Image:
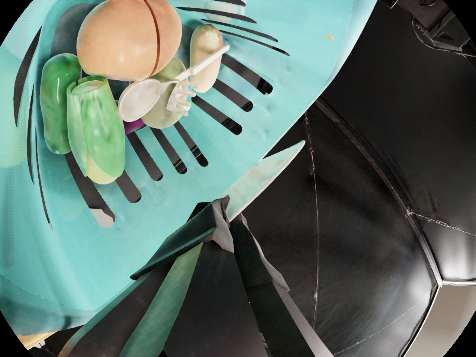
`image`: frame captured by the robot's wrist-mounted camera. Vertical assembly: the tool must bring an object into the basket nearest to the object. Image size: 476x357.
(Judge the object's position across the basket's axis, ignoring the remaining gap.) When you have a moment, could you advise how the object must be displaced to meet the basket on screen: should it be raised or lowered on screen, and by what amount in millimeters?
Raised, 17.9 mm
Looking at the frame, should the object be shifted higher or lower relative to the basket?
Higher
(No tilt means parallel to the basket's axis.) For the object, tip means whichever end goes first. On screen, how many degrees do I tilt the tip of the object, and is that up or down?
3°, down
